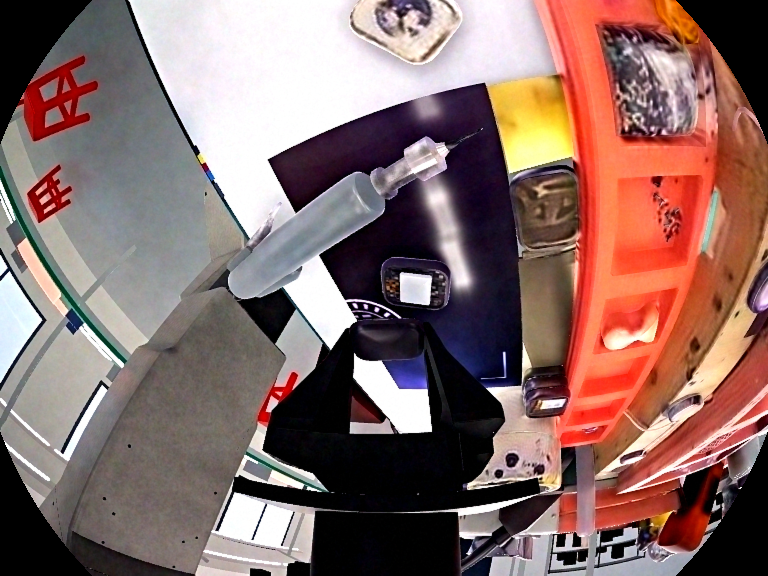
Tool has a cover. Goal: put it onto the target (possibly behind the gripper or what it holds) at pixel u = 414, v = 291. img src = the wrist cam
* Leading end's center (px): (387, 339)
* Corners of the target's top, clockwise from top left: (399, 274), (431, 278), (429, 306), (399, 302)
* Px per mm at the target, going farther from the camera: 1.1
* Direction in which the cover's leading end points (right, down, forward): [0.01, -0.65, 0.76]
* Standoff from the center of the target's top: 35 mm
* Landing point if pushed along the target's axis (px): (400, 297)
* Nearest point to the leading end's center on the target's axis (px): (404, 333)
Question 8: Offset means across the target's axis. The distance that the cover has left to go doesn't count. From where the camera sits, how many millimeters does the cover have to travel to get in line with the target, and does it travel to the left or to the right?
8 mm, to the right
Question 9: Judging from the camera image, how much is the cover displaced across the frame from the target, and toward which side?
8 mm toward the left
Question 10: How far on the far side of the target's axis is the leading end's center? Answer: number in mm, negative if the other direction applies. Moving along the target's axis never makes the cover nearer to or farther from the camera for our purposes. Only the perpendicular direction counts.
9
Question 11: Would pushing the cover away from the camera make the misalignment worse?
Yes
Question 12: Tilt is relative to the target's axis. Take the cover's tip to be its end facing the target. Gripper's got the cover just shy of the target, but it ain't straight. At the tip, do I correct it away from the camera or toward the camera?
Toward
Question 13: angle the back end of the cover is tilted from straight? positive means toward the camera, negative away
+4.0°
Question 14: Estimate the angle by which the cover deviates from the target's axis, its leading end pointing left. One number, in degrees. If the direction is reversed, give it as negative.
12.7
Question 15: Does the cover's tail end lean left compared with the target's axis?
No
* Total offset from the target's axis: 12 mm
